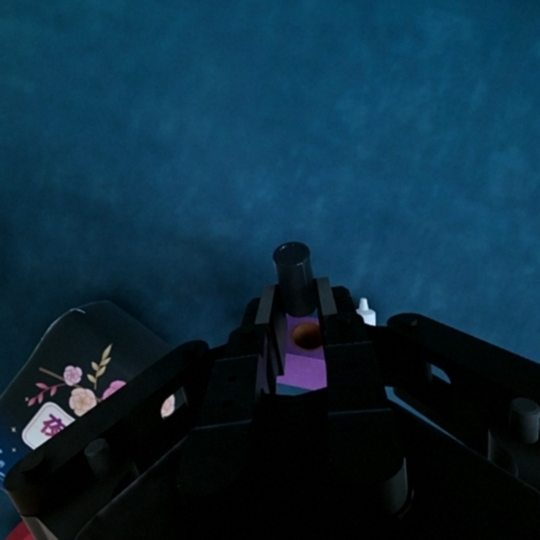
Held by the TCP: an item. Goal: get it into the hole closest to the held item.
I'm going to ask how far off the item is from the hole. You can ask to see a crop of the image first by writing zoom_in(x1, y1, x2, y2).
zoom_in(220, 200, 390, 370)
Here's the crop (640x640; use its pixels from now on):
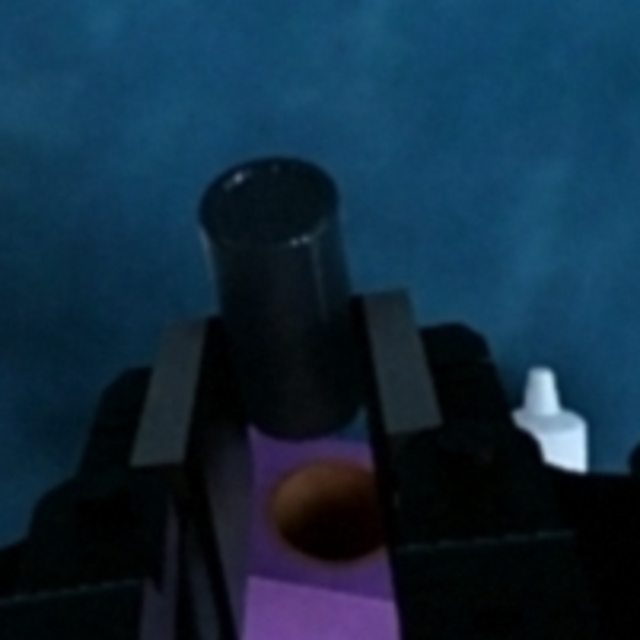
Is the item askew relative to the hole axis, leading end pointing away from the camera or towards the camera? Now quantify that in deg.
Away, 4 deg
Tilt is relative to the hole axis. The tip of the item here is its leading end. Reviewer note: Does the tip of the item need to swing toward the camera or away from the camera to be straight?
The tip needs to swing 4° toward the camera.
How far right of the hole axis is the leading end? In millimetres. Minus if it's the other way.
-4
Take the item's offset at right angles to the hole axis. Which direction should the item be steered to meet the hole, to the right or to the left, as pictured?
It should be steered to the right.
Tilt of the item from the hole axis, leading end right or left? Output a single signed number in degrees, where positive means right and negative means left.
+6
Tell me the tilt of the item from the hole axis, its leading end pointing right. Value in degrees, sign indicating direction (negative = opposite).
+6
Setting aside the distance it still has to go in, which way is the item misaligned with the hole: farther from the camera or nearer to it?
Farther
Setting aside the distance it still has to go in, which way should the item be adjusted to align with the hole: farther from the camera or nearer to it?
Nearer
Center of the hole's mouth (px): (335, 510)
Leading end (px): (302, 393)
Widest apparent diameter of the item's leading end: 128 px
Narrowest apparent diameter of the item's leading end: 95 px
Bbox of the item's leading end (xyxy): [240, 347, 366, 443]
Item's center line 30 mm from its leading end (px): (269, 209)
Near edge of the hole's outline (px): (336, 561)
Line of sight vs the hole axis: 40 deg
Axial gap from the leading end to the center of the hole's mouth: 19 mm
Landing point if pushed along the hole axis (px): (303, 497)
